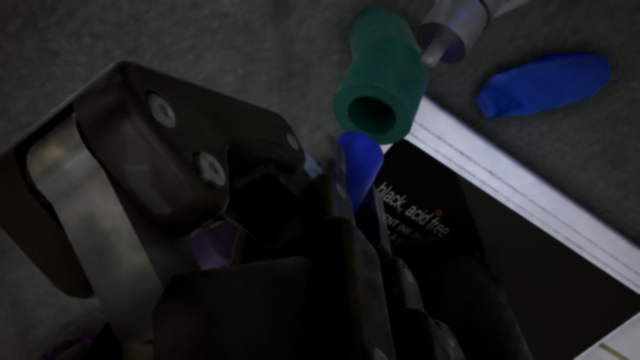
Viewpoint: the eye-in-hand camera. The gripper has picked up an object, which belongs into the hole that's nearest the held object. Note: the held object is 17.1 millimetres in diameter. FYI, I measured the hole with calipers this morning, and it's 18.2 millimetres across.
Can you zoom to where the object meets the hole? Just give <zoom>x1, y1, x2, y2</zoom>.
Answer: <zoom>270, 30, 470, 230</zoom>
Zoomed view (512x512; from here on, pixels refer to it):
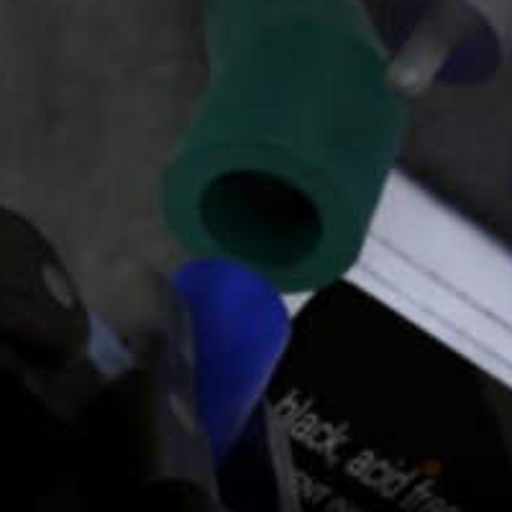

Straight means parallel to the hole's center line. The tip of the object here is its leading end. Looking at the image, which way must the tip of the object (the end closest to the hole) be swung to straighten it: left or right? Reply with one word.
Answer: left

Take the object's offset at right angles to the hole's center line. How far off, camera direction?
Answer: 8.7 mm too close to the camera.

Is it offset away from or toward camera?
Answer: Toward
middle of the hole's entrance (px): [259, 219]
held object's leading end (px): [227, 310]
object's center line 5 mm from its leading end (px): [213, 336]
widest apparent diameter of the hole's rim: 129 px
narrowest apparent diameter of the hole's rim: 90 px
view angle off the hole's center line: 46°
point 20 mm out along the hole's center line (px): [216, 320]
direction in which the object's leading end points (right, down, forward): [0.40, -0.66, 0.64]
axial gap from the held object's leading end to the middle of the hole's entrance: 25.1 mm
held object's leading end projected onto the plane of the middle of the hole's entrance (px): [282, 180]
